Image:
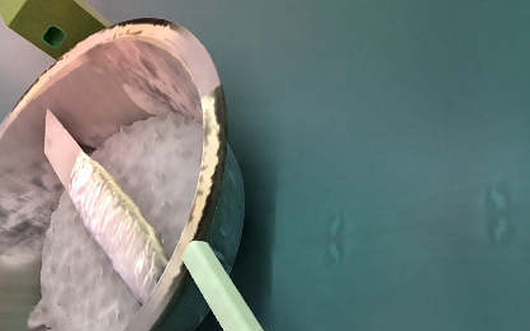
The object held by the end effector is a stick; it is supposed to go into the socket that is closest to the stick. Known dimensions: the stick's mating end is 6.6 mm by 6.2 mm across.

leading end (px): [193, 249]
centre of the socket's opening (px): [53, 36]
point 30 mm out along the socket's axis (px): [74, 68]
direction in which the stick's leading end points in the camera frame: [-0.48, -0.64, 0.61]
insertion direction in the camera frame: [-0.48, -0.64, 0.61]
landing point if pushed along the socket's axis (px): [44, 23]
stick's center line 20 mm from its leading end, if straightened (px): [231, 306]
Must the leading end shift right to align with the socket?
yes
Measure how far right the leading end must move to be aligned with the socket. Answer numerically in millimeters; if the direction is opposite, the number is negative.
2.2
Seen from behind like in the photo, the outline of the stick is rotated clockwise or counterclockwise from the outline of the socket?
counterclockwise
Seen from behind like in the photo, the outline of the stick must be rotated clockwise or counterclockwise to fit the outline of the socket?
clockwise
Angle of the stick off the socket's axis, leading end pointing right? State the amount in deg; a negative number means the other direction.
0
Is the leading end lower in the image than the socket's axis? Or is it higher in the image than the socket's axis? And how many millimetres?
higher, 5.7 mm
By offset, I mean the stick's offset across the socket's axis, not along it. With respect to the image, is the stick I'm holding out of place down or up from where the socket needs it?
up
